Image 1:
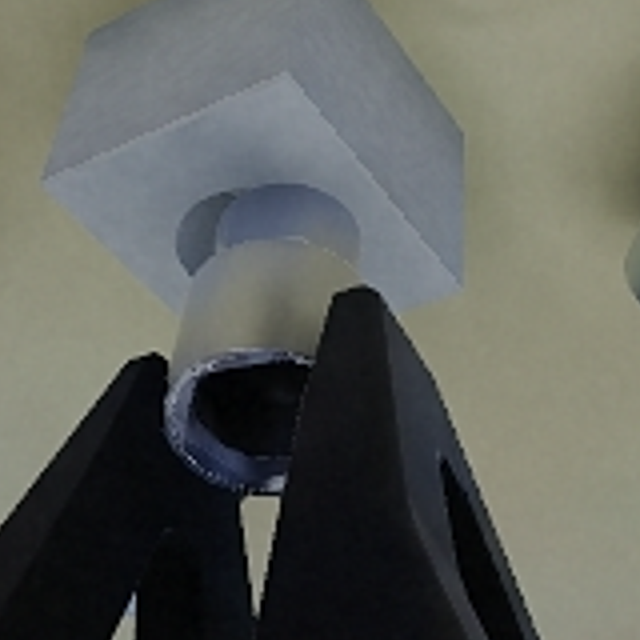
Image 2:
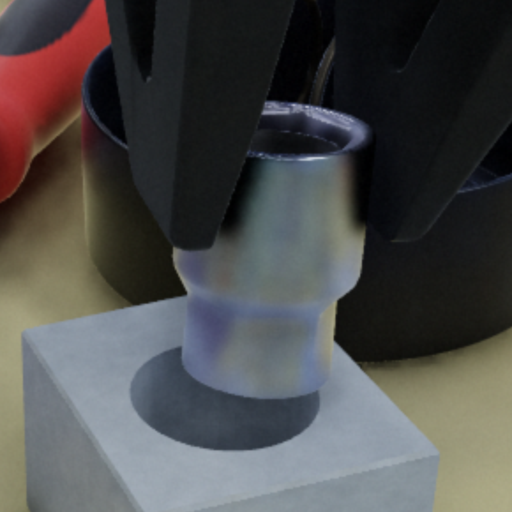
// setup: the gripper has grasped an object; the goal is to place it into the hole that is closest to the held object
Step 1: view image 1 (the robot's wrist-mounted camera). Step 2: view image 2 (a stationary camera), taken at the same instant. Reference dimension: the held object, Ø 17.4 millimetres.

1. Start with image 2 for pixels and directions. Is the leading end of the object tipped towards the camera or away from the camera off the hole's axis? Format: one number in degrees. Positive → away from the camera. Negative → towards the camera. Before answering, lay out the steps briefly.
Leading end at [255, 366]
20 mm back along its center line: [273, 175]
If it were straight, that would be at [265, 188]
The difference has a component of 16.0 px away from the camera
At about 5.08 px/mm, that's 16.0 / 5.08 = 3.1 mm
Its back end leans asin(3.1 / 20) = 9° that way, so its leading end points towards the camera
Answer: -9
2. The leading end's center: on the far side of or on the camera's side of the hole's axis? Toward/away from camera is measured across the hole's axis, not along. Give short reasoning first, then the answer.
Image 2: leading end at [255, 366], hole at [223, 394]
Image 1: leading end at [289, 240], hole at [264, 251]
Let g be the gap along the axis, d the offset away from image 2's camera, and s the offset to the right in image 2
s ≈ 2.9 mm
In image 2 it looks 2.9 mm out along the axis: 0.81 g + 0.58 d - 0.01 s = 2.9
In image 1 it looks -1.4 mm out along the axis: 0.75 g - 0.65 d - 0.14 s = -1.4
Solving: g = 1.4 mm, d = 3.1 mm
Answer: Far side
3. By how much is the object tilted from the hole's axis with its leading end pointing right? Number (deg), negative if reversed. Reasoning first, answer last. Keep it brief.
Leading end at [255, 366]
20 mm back along its center line: [273, 175]
If it were straight, that would be at [265, 188]
The difference has a component of 8.1 px right
At about 11.11 px/mm, that's 8.1 / 11.11 = 0.7 mm
Its back end leans asin(0.7 / 20) = 2° that way, so its leading end points left
Answer: -2
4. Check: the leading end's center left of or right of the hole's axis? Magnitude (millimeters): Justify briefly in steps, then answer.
Leading end at [255, 366], hole at [223, 394]
Gap along the axis ≈ 1.4 mm
Pushed straight in, it lands at [254, 377]
Its miss has a component of 30.3 px right
Scale that way ≈ 10.48 px/mm
Offset = 30.3 / 10.48 = 2.9 mm
Answer: 2.9 mm right
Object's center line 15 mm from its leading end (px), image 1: [276, 346]
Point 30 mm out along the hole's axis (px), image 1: [225, 517]
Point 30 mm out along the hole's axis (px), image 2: [235, 118]
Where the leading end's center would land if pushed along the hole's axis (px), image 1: [290, 230]
